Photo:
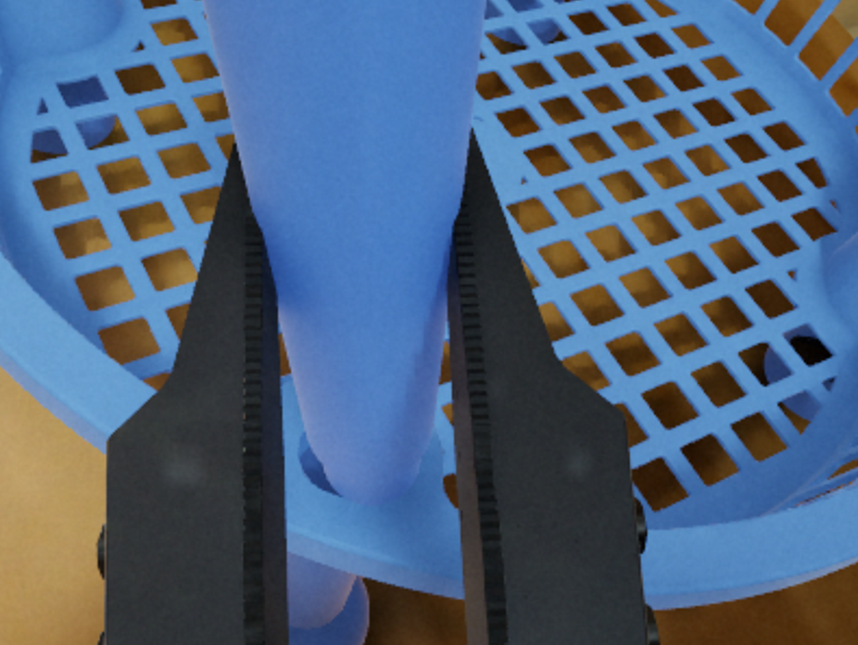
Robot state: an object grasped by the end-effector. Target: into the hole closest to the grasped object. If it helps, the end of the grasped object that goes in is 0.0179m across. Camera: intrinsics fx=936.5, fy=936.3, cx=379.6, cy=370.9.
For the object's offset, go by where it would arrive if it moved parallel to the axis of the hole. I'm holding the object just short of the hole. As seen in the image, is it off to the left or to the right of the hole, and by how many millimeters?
To the right, 5.0 mm

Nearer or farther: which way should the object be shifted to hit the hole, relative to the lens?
Farther

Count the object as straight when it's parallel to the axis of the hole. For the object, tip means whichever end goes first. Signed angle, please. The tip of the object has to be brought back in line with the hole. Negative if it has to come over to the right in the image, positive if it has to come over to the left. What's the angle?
7.2°

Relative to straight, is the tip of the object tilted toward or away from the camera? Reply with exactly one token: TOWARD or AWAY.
AWAY

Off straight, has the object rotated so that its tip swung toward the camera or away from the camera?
Away from the camera
